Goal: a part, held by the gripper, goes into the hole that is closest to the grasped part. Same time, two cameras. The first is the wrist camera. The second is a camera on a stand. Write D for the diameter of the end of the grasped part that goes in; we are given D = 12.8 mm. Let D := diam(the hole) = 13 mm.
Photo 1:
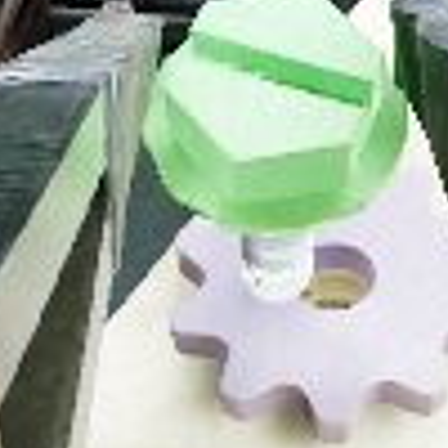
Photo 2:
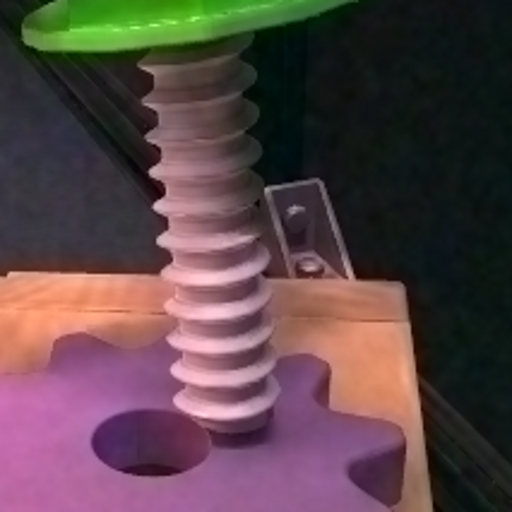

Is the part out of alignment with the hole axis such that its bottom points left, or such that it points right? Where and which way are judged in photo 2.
right
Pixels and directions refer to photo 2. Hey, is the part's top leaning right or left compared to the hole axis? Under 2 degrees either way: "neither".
left
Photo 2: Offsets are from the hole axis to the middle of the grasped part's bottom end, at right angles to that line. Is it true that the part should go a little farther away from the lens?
No
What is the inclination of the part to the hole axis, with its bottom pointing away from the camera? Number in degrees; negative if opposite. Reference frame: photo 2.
-7
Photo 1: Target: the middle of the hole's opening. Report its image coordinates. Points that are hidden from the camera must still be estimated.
(334, 275)
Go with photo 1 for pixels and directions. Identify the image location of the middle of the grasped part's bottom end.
(277, 273)
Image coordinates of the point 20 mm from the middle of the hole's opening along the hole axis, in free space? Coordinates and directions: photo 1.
(335, 206)
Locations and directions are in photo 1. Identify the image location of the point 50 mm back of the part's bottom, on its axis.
(276, 114)
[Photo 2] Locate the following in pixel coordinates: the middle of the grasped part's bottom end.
(224, 413)
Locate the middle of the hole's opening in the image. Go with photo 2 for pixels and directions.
(150, 440)
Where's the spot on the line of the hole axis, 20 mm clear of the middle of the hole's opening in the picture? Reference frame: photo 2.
(146, 290)
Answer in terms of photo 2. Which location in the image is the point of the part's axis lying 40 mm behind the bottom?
(193, 75)
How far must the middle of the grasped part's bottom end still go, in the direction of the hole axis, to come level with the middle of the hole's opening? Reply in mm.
1.4 mm
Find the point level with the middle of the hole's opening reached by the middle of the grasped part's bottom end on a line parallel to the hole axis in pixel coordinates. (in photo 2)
(223, 422)
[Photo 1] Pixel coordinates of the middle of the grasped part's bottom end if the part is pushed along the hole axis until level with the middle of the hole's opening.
(277, 277)
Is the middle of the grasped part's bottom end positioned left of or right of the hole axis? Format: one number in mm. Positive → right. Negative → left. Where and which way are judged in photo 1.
-9.0
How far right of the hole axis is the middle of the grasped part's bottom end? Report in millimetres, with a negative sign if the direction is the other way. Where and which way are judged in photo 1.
-9.0
